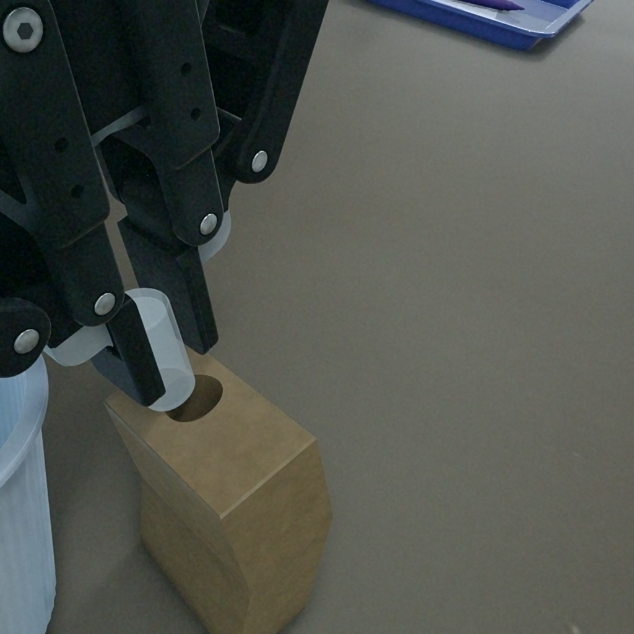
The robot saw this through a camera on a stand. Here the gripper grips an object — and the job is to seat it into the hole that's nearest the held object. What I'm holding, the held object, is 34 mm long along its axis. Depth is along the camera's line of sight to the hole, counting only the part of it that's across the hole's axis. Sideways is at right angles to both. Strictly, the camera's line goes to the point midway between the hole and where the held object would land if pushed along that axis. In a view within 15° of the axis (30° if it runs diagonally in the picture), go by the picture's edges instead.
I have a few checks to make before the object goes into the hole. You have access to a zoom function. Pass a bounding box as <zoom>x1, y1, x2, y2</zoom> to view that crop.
<zoom>60, 230, 280, 450</zoom>
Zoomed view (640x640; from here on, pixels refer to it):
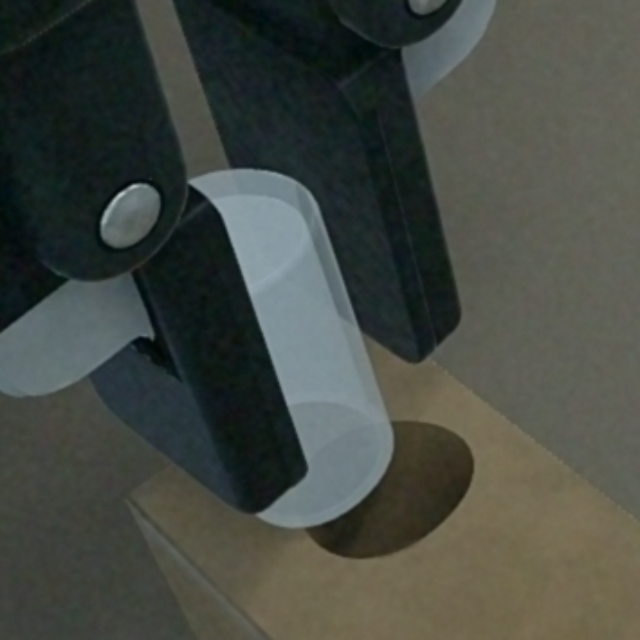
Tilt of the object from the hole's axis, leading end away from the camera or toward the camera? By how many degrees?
away, 10°
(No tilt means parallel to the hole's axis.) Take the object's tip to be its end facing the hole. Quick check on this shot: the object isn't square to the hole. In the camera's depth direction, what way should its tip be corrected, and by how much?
Toward the camera, 10°
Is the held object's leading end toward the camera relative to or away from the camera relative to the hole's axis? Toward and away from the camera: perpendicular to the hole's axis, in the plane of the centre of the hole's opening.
away
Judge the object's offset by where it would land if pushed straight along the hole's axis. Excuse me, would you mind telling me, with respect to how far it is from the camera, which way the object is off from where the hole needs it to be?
Too far from the camera
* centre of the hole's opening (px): (383, 485)
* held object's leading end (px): (310, 456)
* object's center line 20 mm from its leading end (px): (266, 331)
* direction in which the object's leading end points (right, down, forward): [0.03, 0.63, 0.77]
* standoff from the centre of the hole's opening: 0.004 m
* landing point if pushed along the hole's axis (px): (320, 480)
